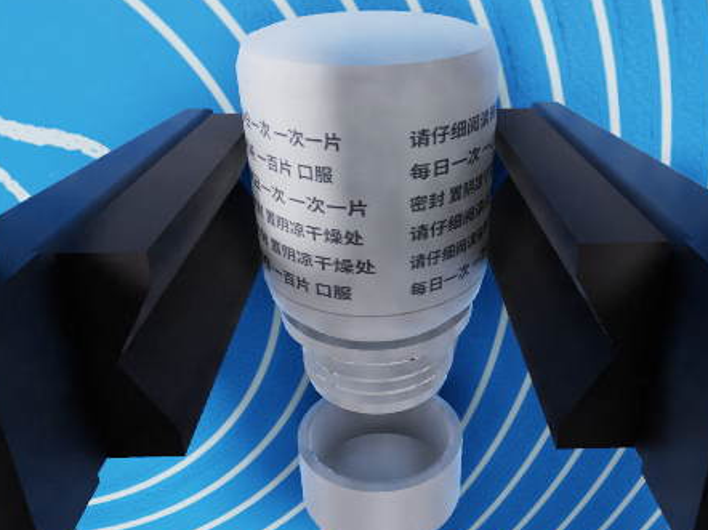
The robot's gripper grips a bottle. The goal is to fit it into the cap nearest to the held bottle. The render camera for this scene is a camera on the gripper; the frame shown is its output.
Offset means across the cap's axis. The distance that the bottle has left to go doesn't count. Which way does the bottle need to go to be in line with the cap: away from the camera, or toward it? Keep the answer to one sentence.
It needs to go away from the camera.
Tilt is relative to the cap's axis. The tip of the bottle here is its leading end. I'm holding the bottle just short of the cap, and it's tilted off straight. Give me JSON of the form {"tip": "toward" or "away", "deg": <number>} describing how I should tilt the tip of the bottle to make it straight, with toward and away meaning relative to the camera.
{"tip": "toward", "deg": 5}
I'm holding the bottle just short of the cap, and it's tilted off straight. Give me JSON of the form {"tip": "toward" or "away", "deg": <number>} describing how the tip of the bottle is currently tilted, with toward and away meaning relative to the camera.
{"tip": "away", "deg": 5}
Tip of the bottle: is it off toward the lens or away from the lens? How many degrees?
Away from the lens, 5°
